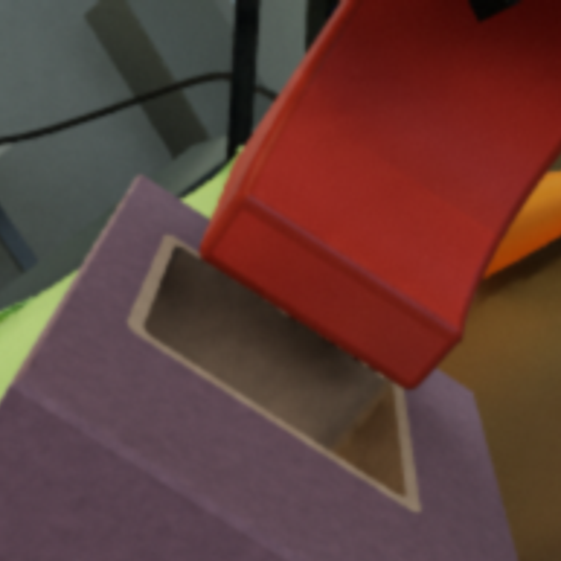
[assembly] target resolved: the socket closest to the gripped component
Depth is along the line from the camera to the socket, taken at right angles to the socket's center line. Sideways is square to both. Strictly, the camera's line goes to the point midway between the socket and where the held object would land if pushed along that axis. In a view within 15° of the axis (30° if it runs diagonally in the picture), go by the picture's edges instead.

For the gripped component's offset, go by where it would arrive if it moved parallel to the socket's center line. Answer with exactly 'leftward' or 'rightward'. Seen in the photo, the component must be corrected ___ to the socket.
rightward

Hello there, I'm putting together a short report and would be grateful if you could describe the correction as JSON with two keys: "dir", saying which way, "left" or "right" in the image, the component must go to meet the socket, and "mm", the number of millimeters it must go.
{"dir": "right", "mm": 3}

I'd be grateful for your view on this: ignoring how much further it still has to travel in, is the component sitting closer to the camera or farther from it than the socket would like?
farther

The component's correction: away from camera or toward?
Toward the camera.

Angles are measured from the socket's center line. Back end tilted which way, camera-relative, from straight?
Toward the camera.

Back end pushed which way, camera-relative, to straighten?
Away from the camera.
